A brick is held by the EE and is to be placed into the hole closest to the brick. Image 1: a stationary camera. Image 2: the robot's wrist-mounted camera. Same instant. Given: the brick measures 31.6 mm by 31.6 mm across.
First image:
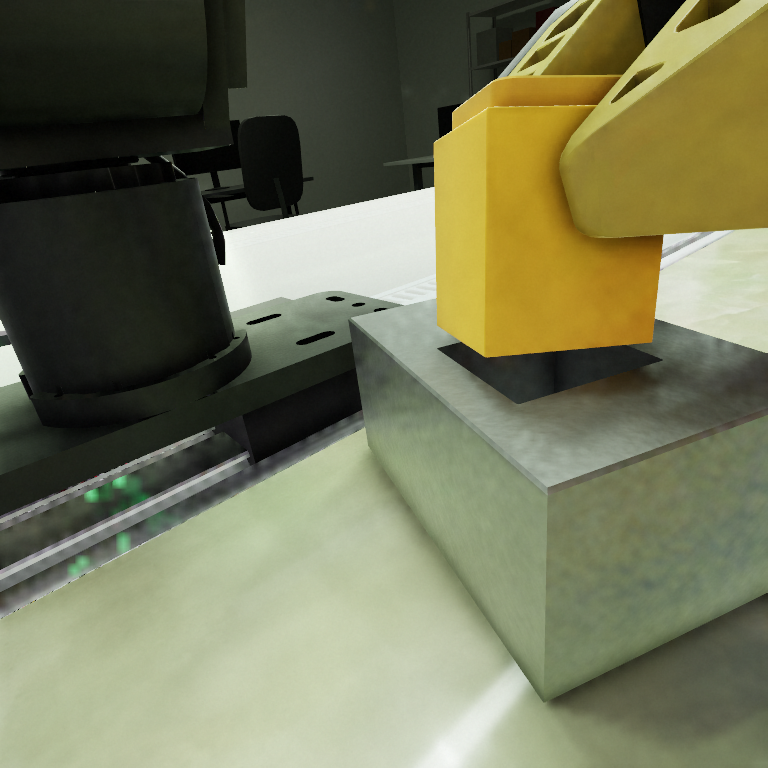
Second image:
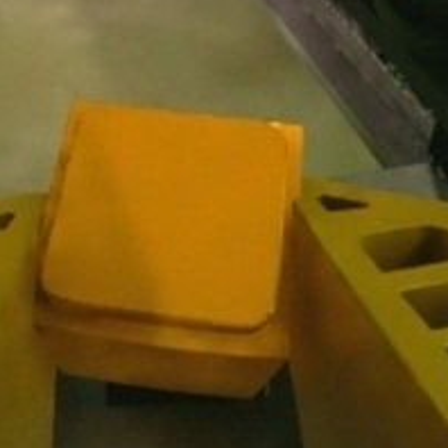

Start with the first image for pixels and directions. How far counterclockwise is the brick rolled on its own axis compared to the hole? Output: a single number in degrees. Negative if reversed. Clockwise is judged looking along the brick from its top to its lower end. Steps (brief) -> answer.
Across its lower end, its midline runs from (457, 339) to (603, 327)
Matched to the hole, that would run from (462, 342) to (594, 324)
So it's rolled about 10° clockwise
=> -10
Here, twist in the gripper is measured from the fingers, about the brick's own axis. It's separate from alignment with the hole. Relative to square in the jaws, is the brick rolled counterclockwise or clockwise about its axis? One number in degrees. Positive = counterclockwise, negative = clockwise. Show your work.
Across its lower end, its midline runs from (457, 339) to (603, 327)
Square in the fingers, that would run from (463, 342) to (593, 324)
So it's rolled about 11° clockwise
=> -11
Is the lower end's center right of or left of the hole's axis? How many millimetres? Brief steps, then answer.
Lower end at (531, 333), hole at (539, 353)
Gap along the axis ≈ 4.7 mm
Pushed straight in, it lands at (531, 354)
Its miss has a component of 8.3 px left
Scale that way ≈ 5.02 px/mm
Offset = 8.3 / 5.02 = 1.7 mm
=> Left, 1.7 mm
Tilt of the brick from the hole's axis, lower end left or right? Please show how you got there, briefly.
Lower end at (531, 333)
30 mm back along its center line: (537, 175)
If it were straight, that would be at (532, 175)
The difference has a component of 5.5 px right
At about 5.73 px/mm, that's 5.5 / 5.73 = 1.0 mm
Its top leans asin(1.0 / 30) = 2° that way, so its lower end points left
=> Left
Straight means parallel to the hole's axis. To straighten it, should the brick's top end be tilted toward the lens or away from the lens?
Toward the lens, 9 degrees.
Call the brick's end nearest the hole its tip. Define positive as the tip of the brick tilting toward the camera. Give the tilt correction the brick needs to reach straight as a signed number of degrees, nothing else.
-9
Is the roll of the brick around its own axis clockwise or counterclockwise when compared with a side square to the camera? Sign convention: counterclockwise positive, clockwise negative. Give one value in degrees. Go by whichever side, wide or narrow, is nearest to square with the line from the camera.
25
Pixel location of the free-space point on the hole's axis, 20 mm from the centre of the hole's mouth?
(540, 257)
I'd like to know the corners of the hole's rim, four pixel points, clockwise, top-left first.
(436, 348), (555, 317), (664, 360), (517, 404)
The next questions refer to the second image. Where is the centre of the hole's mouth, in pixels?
(169, 318)
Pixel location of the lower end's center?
(170, 301)
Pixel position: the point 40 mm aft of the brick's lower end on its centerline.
(170, 217)
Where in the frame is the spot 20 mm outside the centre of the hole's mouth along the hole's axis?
(154, 275)
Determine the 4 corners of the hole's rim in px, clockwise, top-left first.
(84, 245), (252, 232), (269, 395), (77, 406)
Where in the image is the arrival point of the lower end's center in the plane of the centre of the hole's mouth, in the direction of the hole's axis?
(173, 310)
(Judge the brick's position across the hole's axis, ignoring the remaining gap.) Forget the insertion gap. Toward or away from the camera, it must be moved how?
Toward the camera
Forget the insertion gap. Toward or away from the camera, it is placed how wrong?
Too far away from the camera
